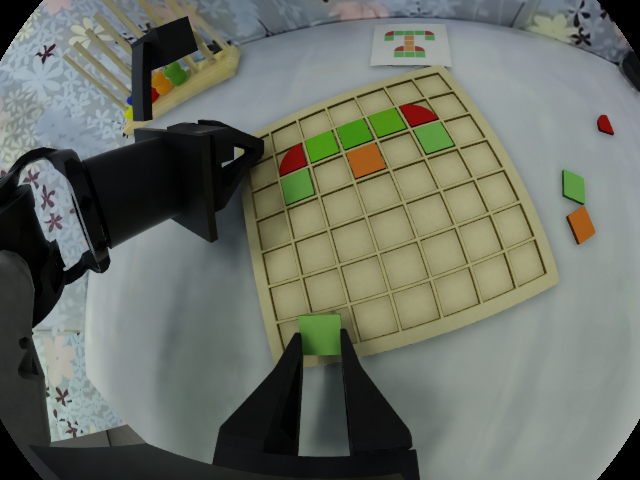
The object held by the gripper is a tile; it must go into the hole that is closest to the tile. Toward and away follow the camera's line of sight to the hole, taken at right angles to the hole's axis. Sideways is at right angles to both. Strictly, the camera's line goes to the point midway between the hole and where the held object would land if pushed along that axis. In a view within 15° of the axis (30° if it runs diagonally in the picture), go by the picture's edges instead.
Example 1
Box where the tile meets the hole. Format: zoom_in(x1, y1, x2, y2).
zoom_in(270, 270, 370, 370)
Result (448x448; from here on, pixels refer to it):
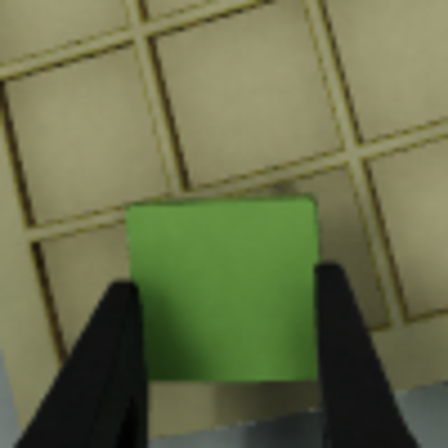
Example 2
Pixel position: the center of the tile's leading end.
(229, 286)
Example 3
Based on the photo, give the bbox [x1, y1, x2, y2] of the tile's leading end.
[130, 191, 328, 374]
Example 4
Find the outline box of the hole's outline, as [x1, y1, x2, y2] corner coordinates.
[188, 165, 389, 360]
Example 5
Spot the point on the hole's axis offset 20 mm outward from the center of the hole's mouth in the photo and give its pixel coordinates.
(249, 283)
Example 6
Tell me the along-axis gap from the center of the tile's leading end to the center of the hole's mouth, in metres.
0.027
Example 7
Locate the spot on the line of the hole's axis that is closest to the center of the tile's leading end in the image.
(234, 290)
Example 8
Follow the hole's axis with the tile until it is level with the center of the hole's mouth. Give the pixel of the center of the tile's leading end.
(282, 262)
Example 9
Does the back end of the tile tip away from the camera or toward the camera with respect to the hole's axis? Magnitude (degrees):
6° toward
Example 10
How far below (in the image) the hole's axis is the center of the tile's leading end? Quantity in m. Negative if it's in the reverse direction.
-0.001
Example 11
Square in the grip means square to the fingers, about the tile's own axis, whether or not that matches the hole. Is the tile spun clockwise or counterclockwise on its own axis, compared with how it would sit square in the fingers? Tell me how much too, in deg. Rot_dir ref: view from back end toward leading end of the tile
1° counterclockwise
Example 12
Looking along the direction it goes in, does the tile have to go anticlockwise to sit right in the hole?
Yes
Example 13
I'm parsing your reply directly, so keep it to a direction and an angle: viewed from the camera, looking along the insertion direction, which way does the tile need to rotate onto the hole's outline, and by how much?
counterclockwise 12°
